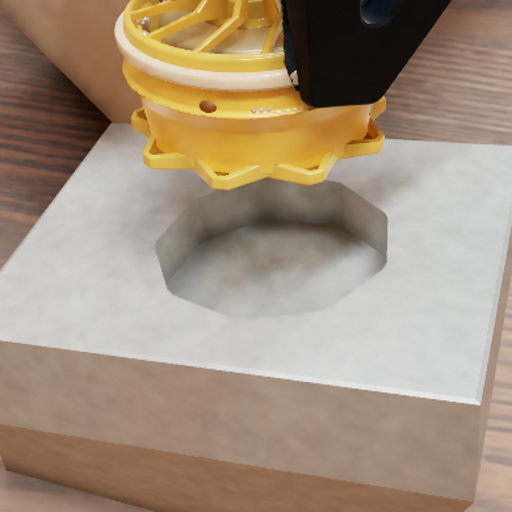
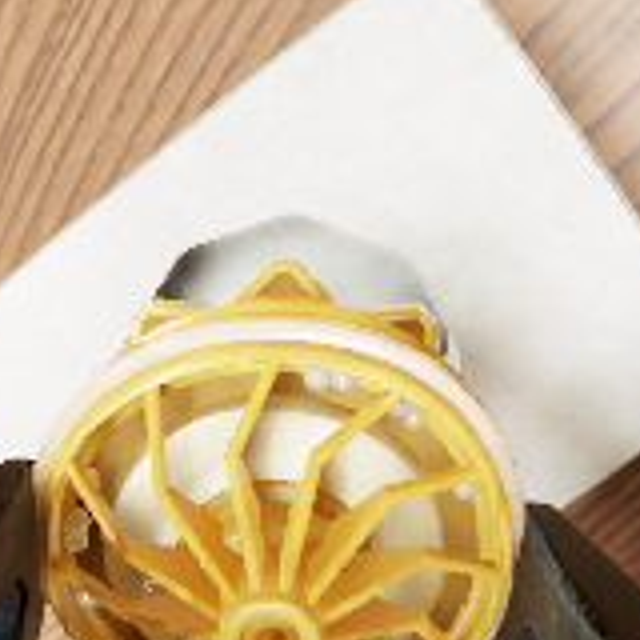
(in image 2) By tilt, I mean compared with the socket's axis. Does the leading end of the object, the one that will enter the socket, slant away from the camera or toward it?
toward
